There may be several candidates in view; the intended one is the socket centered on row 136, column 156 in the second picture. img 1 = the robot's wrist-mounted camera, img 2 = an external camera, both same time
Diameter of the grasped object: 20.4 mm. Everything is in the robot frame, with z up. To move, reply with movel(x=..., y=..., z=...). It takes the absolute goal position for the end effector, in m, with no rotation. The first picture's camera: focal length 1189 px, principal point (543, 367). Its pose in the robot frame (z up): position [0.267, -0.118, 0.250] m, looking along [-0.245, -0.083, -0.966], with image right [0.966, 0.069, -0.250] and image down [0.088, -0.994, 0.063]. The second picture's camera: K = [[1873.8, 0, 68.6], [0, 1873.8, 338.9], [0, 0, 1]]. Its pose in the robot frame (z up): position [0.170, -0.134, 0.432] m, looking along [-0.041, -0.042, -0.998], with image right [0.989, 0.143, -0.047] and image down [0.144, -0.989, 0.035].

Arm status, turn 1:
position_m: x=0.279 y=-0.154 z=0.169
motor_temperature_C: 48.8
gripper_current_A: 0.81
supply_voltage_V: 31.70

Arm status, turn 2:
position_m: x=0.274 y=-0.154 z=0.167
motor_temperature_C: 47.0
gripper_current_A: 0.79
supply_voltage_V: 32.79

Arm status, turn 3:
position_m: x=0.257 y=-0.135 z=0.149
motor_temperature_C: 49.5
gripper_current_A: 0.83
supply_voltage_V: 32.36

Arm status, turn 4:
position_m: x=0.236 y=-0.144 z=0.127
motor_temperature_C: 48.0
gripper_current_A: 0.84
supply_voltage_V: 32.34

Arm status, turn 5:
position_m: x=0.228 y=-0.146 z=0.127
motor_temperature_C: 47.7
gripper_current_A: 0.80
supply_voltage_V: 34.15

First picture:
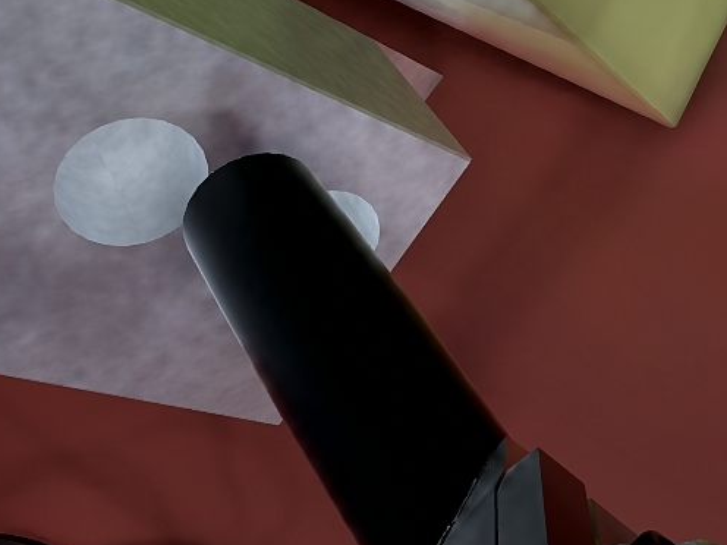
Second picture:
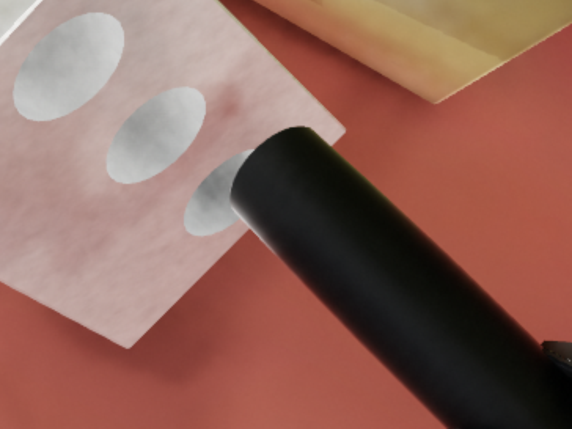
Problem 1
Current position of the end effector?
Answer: x=0.228 y=-0.146 z=0.127
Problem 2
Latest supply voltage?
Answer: 34.15 V
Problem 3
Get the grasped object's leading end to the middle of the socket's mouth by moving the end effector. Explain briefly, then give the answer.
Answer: Now at x=0.228 y=-0.146 z=0.127
Move by x=-0.021 y=0.003 z=-0.003
x: 0.228 - 0.021 = 0.207
y: -0.146 + 0.003 = -0.143
z: 0.127 - 0.003 = 0.124
Answer: movel(x=0.207, y=-0.143, z=0.124)
